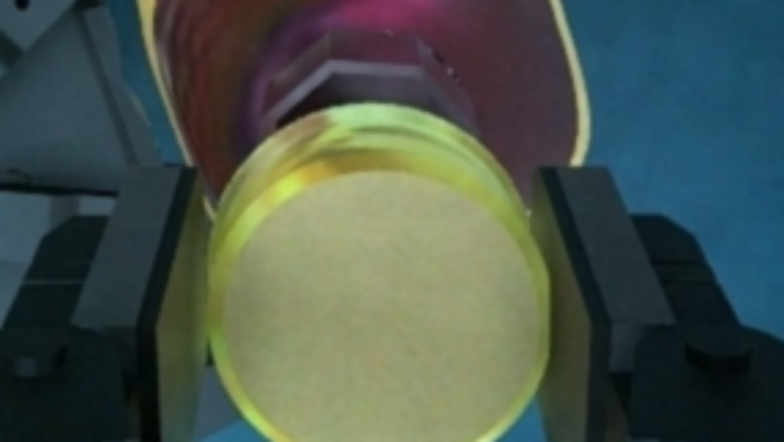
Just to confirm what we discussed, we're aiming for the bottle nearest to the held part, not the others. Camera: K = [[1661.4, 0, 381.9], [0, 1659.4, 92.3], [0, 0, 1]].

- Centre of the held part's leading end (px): [370, 259]
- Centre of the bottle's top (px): [367, 169]
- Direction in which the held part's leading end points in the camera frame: [-0.03, -0.15, 0.99]
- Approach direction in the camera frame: [-0.02, -0.23, 0.97]
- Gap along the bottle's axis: 24.8 mm
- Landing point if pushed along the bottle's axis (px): [367, 189]
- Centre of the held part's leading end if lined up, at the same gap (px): [369, 236]
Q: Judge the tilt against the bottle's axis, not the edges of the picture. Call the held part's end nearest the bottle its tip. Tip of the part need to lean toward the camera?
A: Yes
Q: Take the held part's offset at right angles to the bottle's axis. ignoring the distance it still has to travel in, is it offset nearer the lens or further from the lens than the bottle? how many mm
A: further from the lens, 2.4 mm
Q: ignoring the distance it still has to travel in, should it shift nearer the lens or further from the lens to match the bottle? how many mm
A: nearer the lens, 2.4 mm
